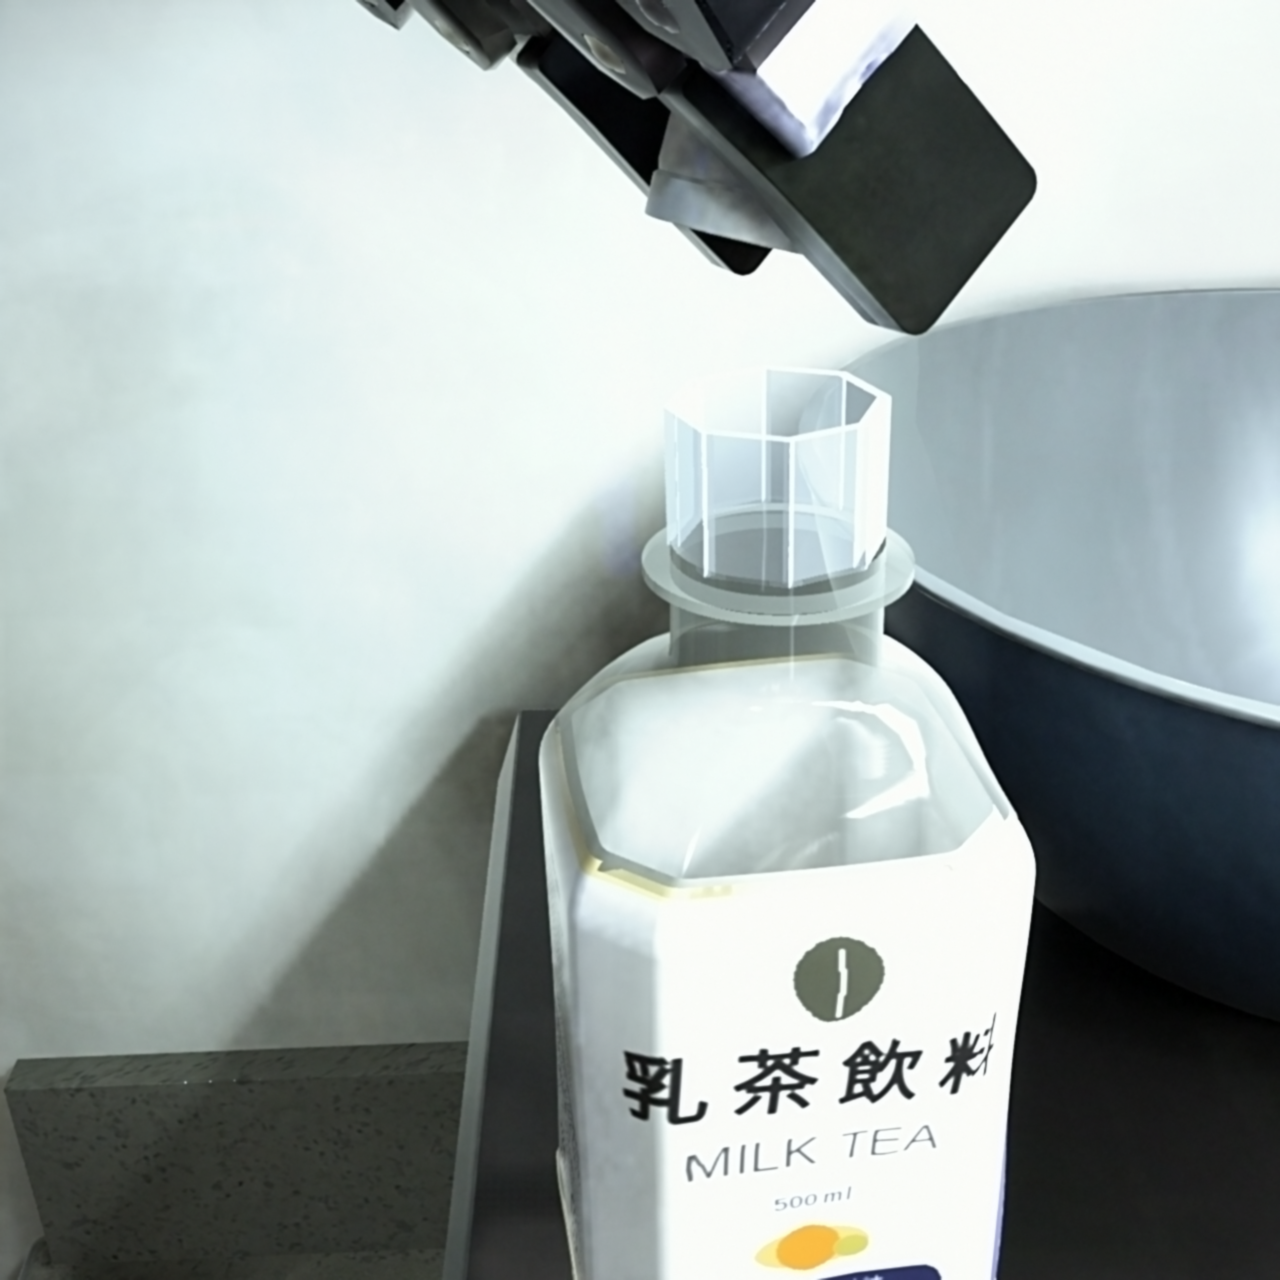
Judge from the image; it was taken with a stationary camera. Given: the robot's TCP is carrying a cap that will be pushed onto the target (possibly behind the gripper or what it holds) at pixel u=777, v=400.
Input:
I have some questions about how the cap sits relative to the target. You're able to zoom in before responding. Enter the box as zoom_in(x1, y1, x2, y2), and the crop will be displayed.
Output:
zoom_in(620, 110, 1020, 510)
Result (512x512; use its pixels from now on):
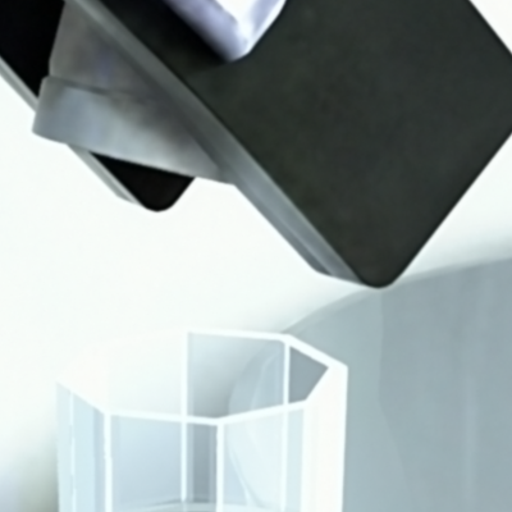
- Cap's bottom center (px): (207, 172)
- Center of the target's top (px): (201, 372)
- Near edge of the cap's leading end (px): (216, 184)
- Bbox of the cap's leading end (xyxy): [31, 132, 386, 215]
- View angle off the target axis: 70.5 deg
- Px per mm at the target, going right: 11.0
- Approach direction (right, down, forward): [0.03, 0.88, 0.47]
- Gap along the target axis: 18.2 mm
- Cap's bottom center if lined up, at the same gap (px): (204, 172)
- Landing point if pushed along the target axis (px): (204, 372)
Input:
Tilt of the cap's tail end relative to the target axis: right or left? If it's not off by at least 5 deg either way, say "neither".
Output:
Right
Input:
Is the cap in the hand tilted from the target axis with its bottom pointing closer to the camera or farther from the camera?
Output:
Closer
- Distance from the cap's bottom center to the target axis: 0.3 mm
